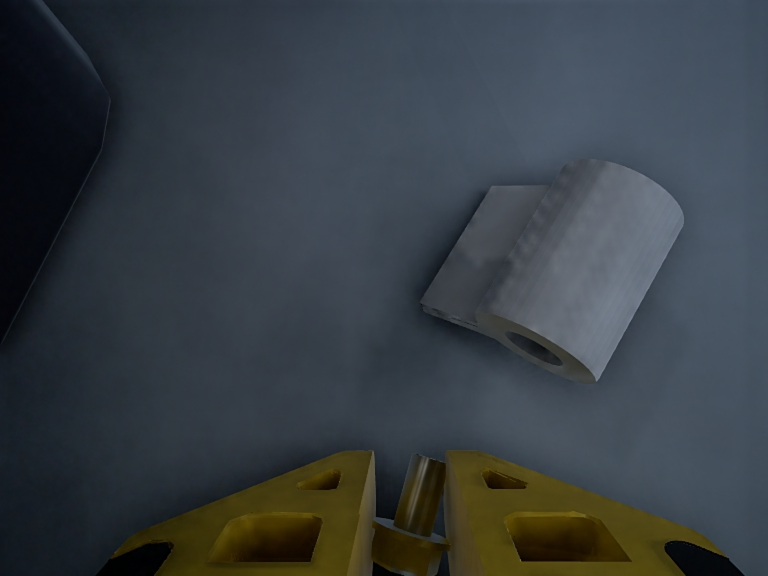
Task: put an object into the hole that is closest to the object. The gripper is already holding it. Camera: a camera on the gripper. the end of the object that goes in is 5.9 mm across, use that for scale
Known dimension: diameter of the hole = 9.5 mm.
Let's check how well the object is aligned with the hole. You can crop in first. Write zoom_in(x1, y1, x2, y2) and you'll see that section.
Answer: zoom_in(260, 206, 630, 576)
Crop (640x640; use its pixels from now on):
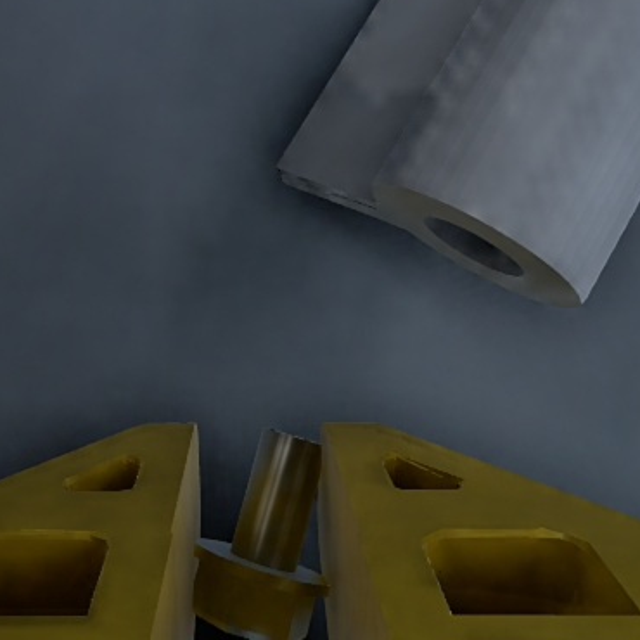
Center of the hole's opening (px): (472, 246)
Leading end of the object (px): (295, 436)
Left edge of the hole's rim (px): (422, 218)
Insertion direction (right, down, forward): [0.53, -0.83, 0.17]
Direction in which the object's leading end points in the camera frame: [0.28, -0.93, 0.22]
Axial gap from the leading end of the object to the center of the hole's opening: 21.7 mm
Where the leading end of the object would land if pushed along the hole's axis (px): (415, 233)
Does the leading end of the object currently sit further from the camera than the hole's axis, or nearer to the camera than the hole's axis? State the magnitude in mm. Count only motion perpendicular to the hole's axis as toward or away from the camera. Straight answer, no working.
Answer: Further, 7.5 mm
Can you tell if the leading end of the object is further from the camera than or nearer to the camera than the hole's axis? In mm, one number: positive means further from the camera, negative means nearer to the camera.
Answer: 7.5
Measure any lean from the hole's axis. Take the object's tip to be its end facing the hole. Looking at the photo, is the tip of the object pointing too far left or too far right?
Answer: It's pointing too far left.
